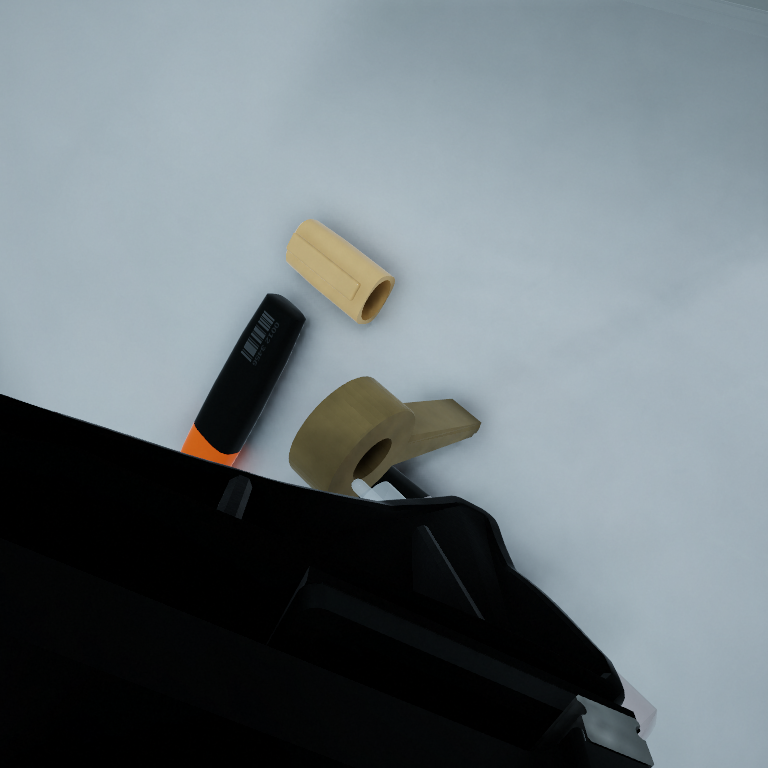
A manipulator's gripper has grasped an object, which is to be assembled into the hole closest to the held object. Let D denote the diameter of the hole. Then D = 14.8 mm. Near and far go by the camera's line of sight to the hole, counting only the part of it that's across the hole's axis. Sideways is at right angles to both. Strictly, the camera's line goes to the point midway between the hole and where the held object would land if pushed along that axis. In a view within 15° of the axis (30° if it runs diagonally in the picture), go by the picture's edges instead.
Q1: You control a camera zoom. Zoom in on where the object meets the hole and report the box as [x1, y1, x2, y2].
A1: [280, 420, 430, 570]
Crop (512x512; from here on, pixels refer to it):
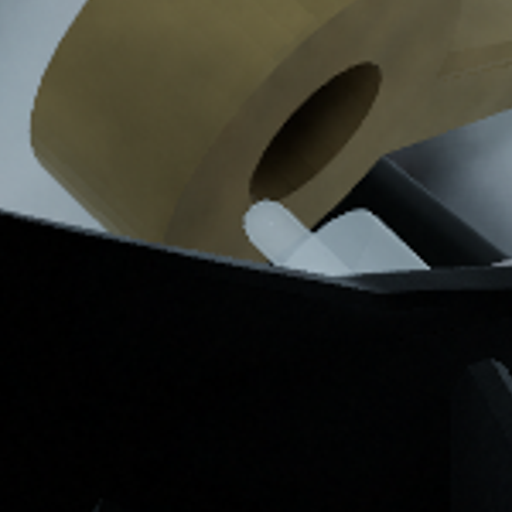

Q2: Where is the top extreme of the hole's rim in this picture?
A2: [379, 65]

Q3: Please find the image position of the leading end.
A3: [252, 208]

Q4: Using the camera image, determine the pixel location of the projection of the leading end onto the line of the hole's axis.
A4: [319, 137]

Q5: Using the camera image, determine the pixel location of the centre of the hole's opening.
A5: [316, 134]

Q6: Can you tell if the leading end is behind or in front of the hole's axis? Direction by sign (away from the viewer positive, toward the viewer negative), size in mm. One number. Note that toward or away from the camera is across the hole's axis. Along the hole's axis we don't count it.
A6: -0.3

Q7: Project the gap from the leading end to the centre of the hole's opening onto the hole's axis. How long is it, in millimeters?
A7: 0.4 mm

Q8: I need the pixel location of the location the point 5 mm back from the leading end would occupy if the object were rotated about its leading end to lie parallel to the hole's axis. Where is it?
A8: [295, 249]

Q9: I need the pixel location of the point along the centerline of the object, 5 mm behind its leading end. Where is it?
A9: [293, 249]

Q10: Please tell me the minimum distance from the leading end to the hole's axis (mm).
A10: 7.9 mm
